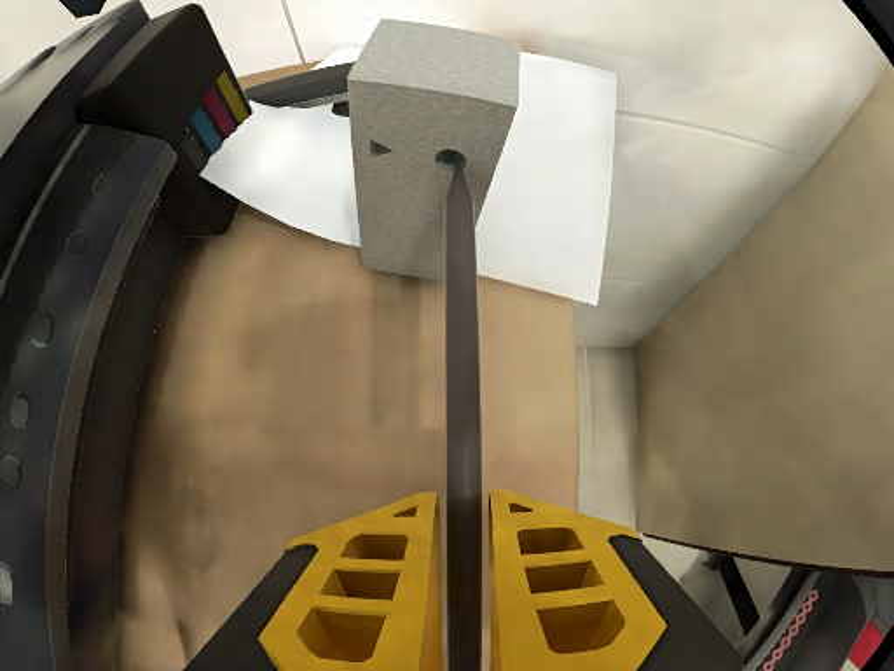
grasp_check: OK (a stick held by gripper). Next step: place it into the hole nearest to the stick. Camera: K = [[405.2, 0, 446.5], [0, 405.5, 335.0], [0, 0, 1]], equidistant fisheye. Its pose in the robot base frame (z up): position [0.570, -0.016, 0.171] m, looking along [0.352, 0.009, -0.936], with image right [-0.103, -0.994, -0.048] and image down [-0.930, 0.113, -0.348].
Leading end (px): [458, 163]
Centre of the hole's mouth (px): [450, 160]
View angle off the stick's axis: 49.1 deg

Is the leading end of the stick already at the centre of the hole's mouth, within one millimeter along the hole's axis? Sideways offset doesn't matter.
Yes
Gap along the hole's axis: 0 mm
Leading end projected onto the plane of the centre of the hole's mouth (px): [458, 162]
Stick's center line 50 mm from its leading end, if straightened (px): [433, 312]

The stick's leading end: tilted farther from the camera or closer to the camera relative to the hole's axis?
Closer

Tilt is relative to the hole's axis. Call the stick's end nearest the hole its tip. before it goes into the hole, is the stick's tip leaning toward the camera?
yes

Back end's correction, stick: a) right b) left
b

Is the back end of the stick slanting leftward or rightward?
It slants rightward.

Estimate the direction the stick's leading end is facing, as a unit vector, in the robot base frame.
[0.99, -0.10, 0.07]

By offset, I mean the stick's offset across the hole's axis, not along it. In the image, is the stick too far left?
No

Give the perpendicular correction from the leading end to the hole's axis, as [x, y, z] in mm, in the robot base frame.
[0.5, 2.3, 0.5]

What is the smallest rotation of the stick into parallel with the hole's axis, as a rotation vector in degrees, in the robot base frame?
[1, 4, -8]

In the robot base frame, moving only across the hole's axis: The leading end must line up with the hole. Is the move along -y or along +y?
+y
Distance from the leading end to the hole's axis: 2 mm
